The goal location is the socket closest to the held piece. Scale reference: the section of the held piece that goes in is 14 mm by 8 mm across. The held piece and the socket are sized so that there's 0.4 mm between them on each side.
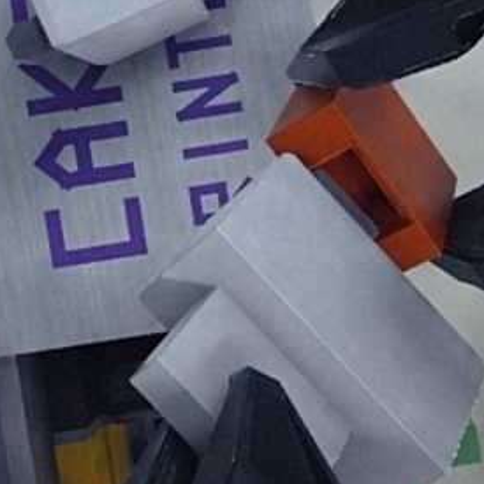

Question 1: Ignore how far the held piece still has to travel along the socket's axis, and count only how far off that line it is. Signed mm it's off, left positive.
1.8 mm
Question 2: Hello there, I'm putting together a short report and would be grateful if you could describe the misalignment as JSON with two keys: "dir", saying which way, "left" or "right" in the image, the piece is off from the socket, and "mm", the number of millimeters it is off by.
{"dir": "left", "mm": 1.8}
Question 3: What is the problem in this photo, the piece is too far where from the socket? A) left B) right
A
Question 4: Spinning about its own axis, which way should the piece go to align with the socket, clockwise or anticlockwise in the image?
It should go clockwise.
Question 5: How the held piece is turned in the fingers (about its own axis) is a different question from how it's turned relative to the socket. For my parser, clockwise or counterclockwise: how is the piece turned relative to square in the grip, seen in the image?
counterclockwise
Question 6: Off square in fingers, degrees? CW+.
-6°
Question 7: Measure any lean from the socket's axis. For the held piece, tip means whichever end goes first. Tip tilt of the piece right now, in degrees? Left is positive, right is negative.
-8°
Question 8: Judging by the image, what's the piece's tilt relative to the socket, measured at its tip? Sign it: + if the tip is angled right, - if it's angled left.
8°
